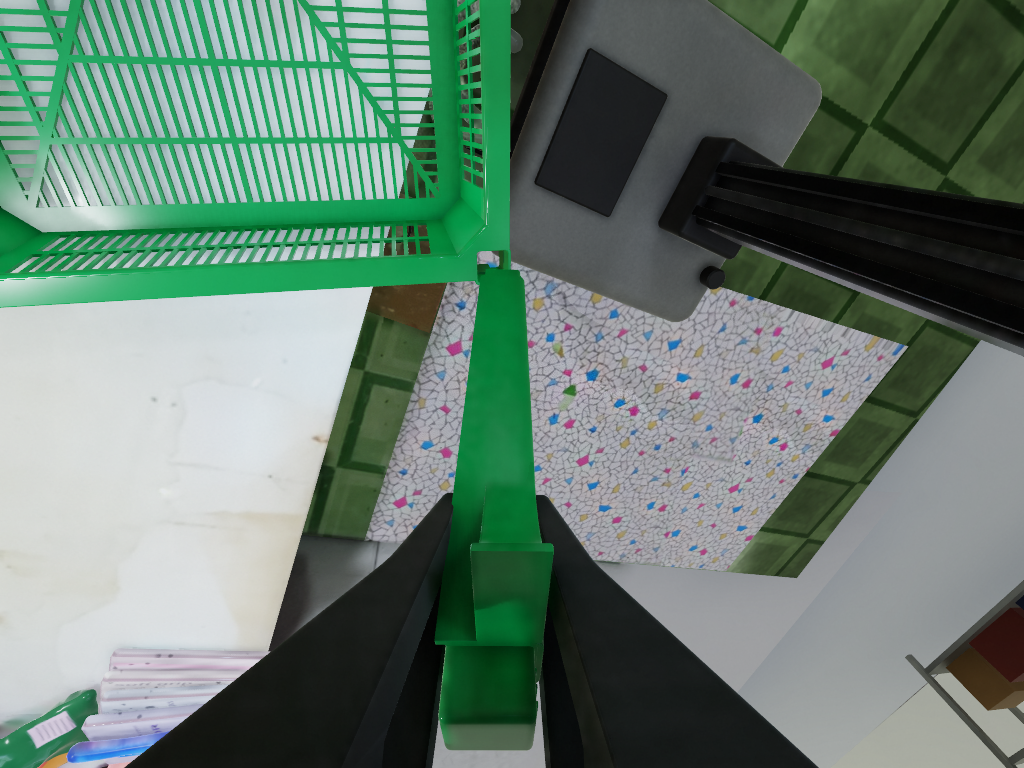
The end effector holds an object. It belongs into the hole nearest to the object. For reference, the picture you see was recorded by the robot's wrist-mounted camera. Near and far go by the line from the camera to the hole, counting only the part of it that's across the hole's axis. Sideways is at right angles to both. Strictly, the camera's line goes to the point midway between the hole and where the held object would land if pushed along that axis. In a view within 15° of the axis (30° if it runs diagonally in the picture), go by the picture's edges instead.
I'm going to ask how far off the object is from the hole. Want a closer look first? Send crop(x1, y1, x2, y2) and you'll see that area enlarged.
crop(440, 220, 580, 360)
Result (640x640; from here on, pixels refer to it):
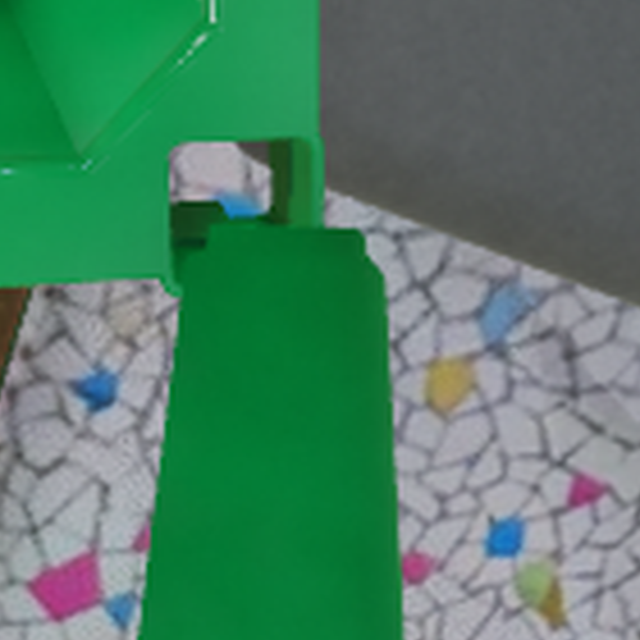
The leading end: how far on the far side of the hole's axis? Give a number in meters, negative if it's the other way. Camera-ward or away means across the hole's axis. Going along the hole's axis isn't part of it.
0.0008
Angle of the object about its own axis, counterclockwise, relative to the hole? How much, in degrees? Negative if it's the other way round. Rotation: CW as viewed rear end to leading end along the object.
0
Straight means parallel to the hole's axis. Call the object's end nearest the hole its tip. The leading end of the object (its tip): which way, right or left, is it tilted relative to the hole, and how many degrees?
Right, 13°
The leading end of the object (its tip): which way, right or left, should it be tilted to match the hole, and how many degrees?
Left, 13°
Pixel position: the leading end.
(288, 297)
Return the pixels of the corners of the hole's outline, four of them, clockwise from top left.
(167, 143), (312, 137), (311, 279), (172, 287)
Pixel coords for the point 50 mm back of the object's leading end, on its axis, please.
(279, 561)
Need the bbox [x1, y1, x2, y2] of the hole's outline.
[167, 137, 312, 287]
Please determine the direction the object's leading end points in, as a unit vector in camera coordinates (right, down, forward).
[0.00, -0.61, 0.80]
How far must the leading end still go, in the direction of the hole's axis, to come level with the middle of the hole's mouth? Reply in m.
0.0274 m
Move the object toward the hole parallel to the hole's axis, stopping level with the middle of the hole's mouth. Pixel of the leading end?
(243, 220)
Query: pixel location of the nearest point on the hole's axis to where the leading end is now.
(286, 290)
